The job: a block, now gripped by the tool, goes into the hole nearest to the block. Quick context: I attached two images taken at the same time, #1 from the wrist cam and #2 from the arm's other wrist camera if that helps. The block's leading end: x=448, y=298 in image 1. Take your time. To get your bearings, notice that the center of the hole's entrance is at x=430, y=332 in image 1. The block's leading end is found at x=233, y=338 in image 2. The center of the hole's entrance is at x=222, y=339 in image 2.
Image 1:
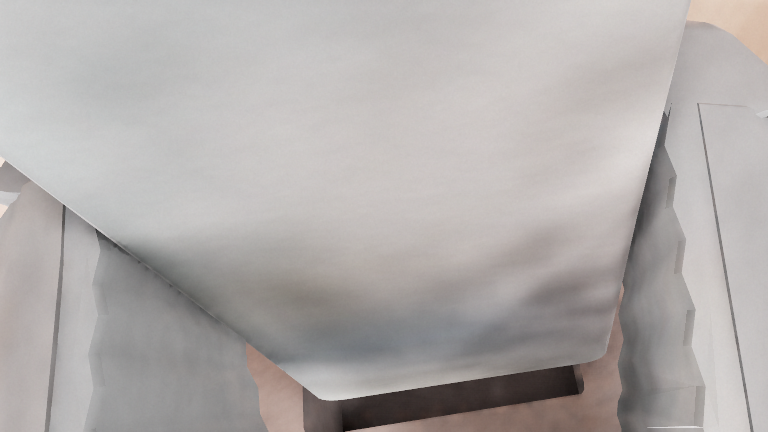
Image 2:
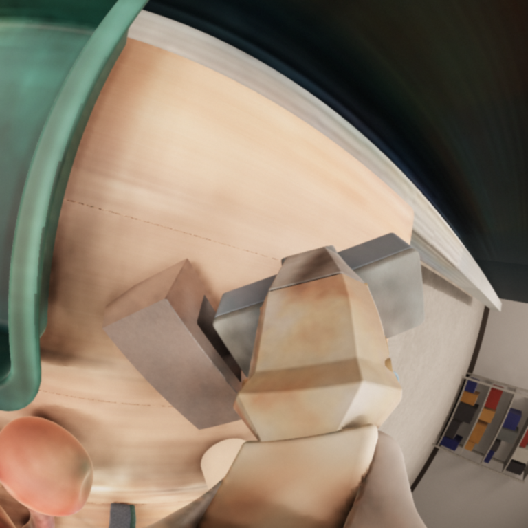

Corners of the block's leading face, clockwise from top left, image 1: x=316, y=244, x=563, y=200, x=601, y=362, x=327, y=403
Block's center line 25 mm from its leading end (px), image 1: x=431, y=250
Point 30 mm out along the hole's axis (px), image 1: x=397, y=262
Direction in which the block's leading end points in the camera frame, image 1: [0.19, 0.42, 0.89]
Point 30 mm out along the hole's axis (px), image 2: x=263, y=322
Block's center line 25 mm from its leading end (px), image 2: x=268, y=328
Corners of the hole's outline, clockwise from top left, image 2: x=204, y=294, x=240, y=350, x=241, y=383, x=196, y=323
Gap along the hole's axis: 5.8 mm
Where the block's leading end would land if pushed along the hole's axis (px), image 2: x=226, y=341
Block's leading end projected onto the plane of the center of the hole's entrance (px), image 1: x=453, y=311
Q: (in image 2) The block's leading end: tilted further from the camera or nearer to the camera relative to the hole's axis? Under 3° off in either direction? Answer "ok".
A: Further
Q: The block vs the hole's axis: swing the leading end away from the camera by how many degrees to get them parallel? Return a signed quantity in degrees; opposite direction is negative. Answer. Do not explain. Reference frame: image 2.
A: -5
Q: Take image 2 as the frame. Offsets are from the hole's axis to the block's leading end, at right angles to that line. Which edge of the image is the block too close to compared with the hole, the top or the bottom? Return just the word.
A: bottom
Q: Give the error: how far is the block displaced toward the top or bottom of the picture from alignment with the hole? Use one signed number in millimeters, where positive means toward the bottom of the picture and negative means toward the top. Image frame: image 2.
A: +2.2 mm
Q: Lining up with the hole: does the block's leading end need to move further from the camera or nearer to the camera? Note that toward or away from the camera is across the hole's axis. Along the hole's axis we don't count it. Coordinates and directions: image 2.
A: Nearer
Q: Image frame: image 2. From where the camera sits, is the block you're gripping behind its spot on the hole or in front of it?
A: Behind
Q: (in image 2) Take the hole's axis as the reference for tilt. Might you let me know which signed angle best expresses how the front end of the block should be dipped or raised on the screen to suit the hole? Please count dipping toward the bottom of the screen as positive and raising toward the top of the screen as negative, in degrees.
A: +6°
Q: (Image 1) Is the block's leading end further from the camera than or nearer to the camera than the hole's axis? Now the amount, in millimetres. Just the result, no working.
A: 2.3 mm further
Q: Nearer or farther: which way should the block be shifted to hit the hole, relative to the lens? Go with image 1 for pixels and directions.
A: Nearer
